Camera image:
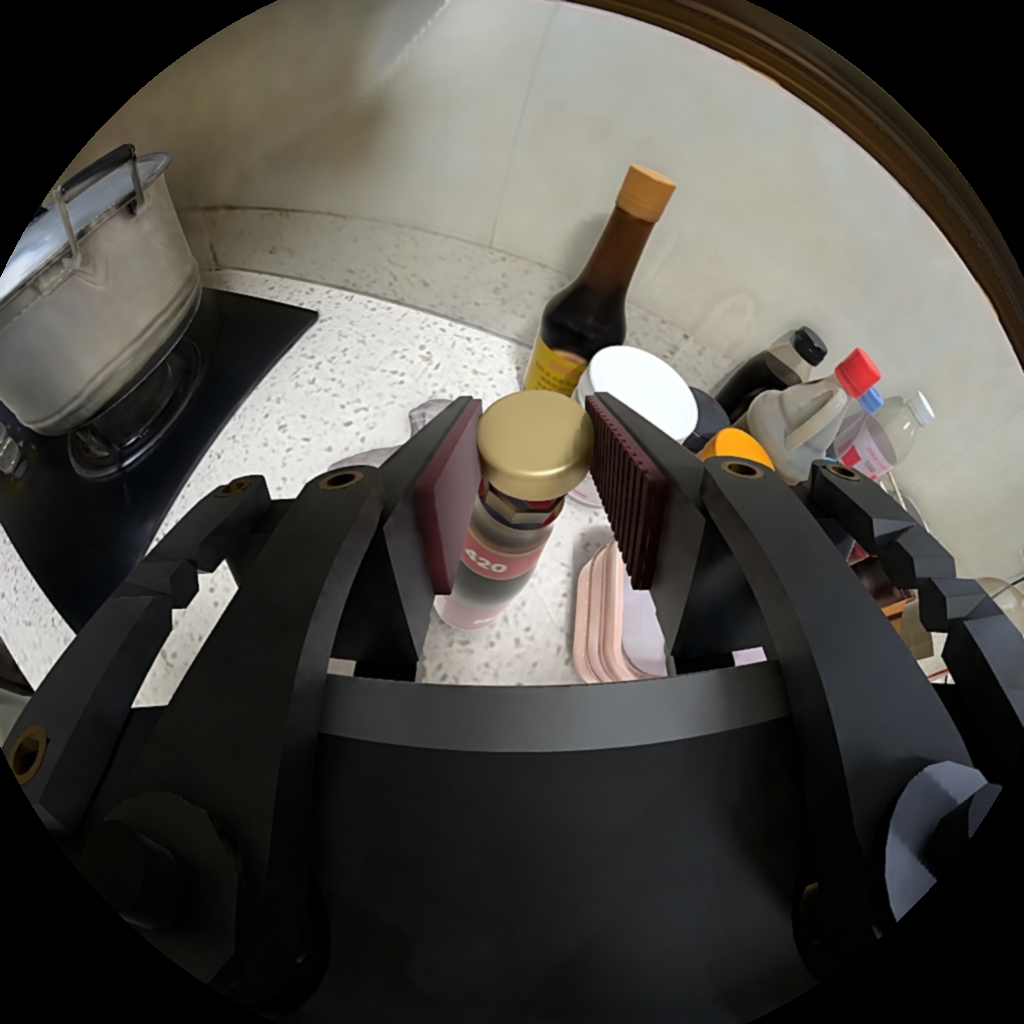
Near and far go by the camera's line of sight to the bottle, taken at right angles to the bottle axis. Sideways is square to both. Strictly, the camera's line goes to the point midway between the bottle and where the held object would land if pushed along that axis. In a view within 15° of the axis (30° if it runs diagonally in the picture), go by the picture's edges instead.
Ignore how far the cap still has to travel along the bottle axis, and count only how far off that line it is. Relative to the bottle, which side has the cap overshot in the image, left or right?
Left
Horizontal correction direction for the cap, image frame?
right
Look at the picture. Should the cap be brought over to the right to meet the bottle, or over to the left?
right
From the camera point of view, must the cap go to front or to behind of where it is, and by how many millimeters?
To front, 2 mm
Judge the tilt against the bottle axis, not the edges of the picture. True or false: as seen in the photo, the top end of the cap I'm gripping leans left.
True
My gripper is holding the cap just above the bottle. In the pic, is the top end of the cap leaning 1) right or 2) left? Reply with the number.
2
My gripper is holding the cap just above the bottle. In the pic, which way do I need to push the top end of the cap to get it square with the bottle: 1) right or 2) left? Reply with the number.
1
